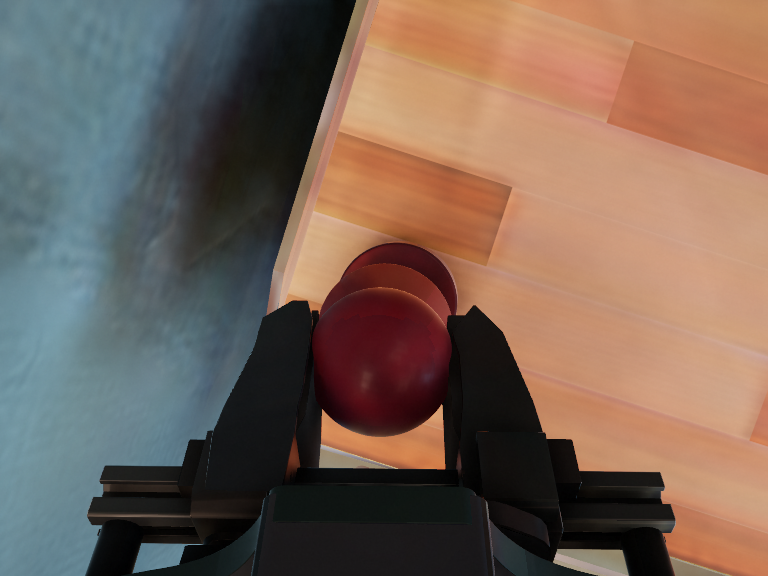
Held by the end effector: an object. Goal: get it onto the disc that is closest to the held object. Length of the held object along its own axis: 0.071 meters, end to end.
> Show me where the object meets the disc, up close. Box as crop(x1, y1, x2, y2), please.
crop(220, 180, 480, 440)
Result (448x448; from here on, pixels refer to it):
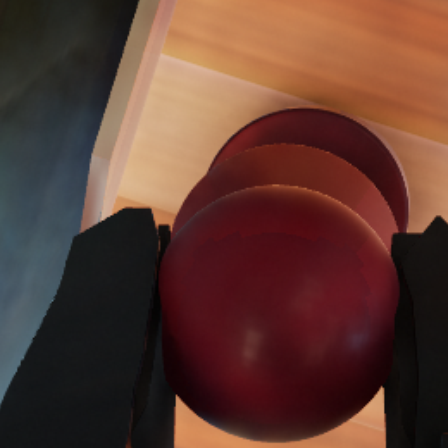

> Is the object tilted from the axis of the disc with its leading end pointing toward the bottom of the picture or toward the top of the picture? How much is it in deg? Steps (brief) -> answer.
Leading end at (284, 260)
50 mm back along its center line: (278, 306)
If it were straight, that would be at (280, 314)
The difference has a component of 7.5 px toward the top of the picture
At about 7.89 px/mm, that's 7.5 / 7.89 = 1.0 mm
Its rear end leans asin(1.0 / 50) = 1° that way, so its leading end points toward the bottom of the picture
=> down, 1 degree

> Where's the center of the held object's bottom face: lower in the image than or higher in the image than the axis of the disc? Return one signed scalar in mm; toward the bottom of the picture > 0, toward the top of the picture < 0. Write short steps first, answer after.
Leading end at (284, 260), disc at (303, 213)
Gap along the axis ≈ 28.2 mm
Pushed straight on, it lands at (286, 240)
Its miss has a component of 27.5 px toward the bottom of the picture
Scale that way ≈ 5.22 px/mm
Offset = 27.5 / 5.22 = 5.3 mm
=> 5.3
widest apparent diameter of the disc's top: 212 px
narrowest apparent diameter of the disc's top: 207 px
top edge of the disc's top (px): (304, 106)
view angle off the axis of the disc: 5 degrees
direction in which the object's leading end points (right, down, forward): [0.02, -0.05, 1.00]
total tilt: 1 degree
